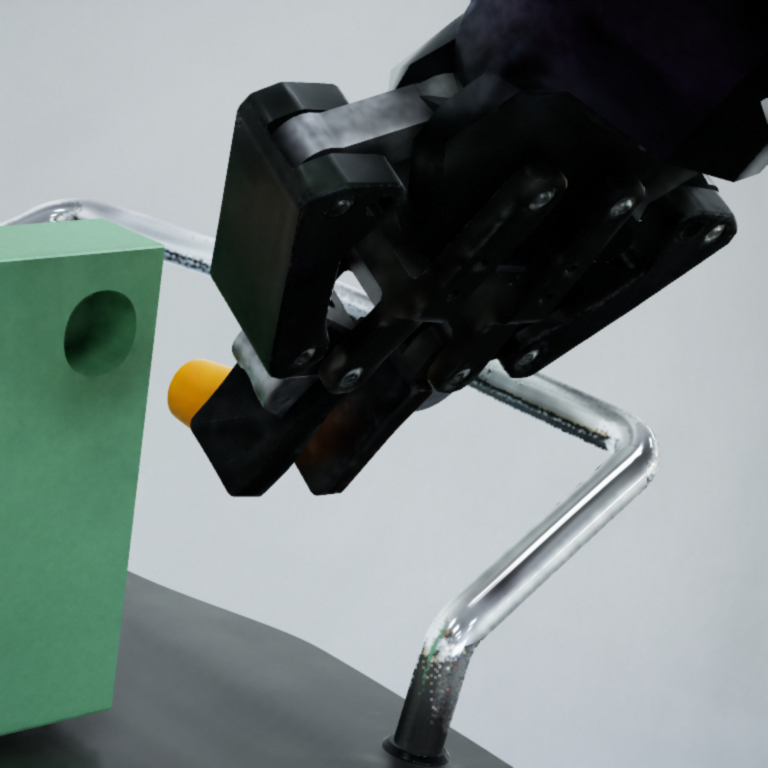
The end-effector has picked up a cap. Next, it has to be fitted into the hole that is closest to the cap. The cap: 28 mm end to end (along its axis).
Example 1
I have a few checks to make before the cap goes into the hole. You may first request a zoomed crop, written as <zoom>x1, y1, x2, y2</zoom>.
<zoom>30, 200, 260, 430</zoom>
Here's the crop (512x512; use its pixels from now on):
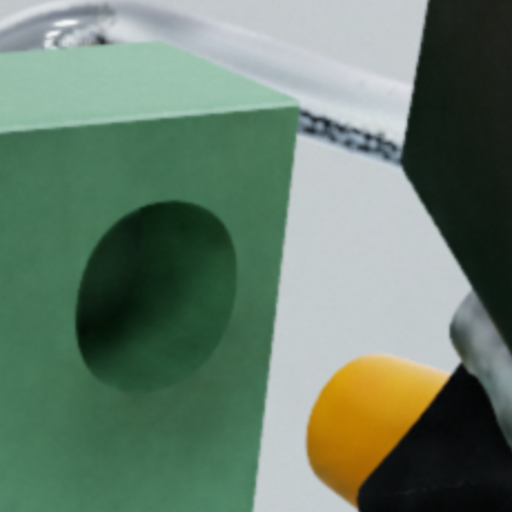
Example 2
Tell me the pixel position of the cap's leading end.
[360, 421]
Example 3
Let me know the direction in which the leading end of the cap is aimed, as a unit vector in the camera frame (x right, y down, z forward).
[-0.69, -0.32, 0.65]
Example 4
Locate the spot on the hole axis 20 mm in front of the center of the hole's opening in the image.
[276, 354]
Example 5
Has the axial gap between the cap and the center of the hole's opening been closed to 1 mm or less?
No
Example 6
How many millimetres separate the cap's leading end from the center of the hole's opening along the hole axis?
29.5 mm
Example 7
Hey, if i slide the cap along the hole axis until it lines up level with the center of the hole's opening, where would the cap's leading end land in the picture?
[182, 335]
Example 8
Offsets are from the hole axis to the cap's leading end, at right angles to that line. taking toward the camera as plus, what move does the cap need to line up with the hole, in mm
+5.5 mm
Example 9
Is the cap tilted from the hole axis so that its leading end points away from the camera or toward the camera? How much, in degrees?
1.5° toward
